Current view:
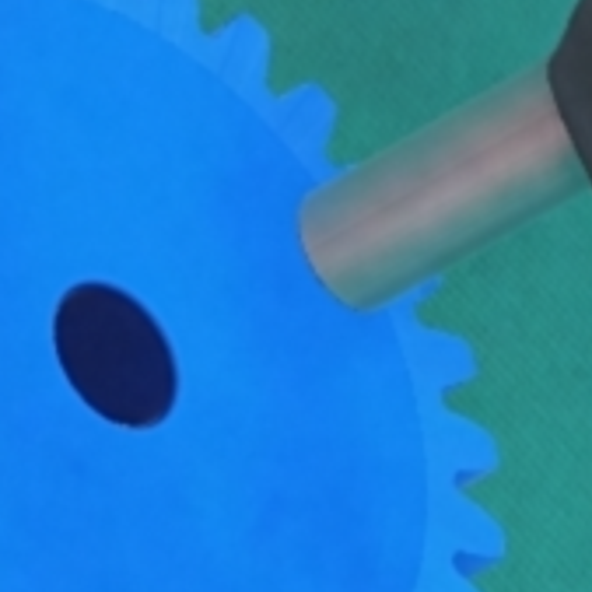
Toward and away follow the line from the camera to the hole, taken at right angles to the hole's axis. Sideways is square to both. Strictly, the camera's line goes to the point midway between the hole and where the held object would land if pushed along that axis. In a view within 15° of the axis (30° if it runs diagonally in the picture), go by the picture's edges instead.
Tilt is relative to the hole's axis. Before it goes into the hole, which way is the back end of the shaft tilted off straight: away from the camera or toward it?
The back end is tilted 8.6° away from the camera.
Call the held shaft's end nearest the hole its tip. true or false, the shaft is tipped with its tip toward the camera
true
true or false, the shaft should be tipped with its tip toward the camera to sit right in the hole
false
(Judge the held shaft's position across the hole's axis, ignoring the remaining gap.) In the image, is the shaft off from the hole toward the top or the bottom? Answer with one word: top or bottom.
bottom
